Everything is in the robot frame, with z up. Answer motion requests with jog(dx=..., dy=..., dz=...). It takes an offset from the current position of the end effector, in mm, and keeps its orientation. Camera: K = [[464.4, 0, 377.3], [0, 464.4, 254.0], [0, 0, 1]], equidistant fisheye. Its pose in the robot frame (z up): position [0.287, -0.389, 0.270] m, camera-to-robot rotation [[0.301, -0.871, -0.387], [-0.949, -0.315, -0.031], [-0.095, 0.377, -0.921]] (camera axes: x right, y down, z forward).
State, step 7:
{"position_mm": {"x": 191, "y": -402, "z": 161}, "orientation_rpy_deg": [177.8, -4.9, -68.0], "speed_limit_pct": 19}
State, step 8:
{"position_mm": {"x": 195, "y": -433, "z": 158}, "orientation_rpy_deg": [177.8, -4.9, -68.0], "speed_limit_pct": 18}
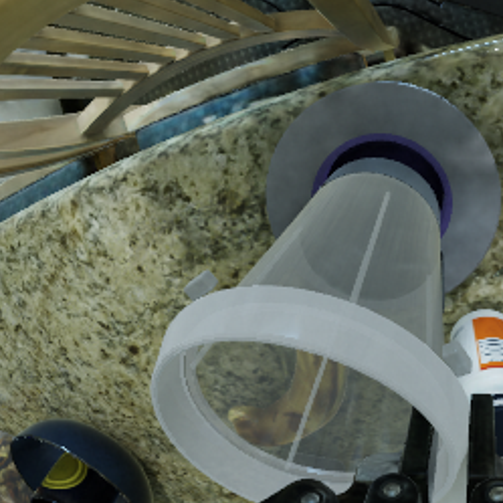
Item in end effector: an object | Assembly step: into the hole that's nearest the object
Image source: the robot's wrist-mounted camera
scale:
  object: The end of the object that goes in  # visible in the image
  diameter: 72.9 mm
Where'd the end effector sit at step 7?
{"x": 191, "y": -402, "z": 161}

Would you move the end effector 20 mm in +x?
jog(dx=20, dy=0, dz=0)

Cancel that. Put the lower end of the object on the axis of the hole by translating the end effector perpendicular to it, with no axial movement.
jog(dx=4, dy=0, dz=0)

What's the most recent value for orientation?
[177.8, -4.9, -68.0]
